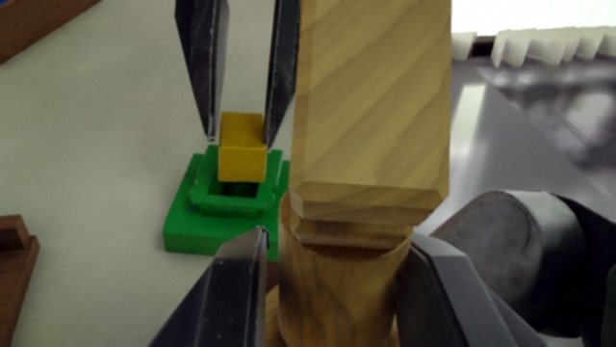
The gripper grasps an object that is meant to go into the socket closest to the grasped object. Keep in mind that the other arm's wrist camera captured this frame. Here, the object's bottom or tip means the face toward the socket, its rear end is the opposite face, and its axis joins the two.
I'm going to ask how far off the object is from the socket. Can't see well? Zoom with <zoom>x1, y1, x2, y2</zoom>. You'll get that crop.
<zoom>200, 110, 330, 240</zoom>
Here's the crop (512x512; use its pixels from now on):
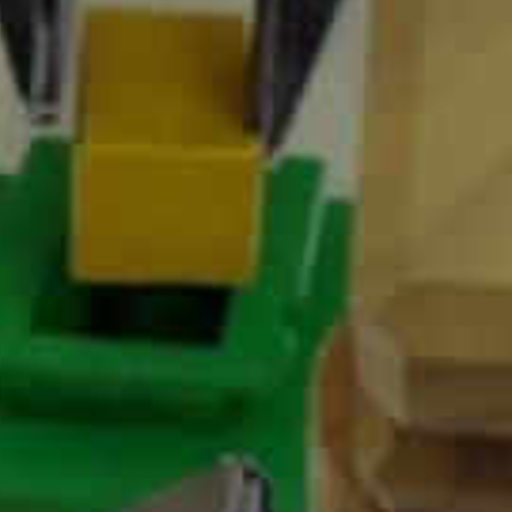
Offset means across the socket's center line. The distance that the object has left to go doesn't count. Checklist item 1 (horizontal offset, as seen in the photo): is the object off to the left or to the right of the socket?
Right
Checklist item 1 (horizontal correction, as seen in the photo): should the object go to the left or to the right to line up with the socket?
Left
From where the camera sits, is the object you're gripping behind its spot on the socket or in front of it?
Behind
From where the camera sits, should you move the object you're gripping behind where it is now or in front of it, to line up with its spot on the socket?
In front
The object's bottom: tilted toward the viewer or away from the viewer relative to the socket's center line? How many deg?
Toward, 3°
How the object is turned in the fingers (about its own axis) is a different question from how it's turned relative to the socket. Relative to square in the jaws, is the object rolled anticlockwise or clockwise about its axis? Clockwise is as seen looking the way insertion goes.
Anticlockwise
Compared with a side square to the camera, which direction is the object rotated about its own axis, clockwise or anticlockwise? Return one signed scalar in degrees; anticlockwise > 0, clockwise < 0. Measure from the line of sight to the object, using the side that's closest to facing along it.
2
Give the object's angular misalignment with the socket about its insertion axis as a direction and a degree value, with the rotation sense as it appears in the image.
anticlockwise 10 deg
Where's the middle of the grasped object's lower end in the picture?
[161, 207]
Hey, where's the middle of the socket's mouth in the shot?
[149, 247]
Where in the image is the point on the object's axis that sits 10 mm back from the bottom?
[166, 114]
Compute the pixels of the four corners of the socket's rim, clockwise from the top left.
[86, 156], [262, 170], [220, 349], [22, 334]
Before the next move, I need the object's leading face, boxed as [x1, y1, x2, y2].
[70, 131, 253, 290]
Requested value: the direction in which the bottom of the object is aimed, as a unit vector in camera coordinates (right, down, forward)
[-0.12, 0.82, 0.55]
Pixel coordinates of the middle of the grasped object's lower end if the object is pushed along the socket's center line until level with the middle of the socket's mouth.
[163, 239]
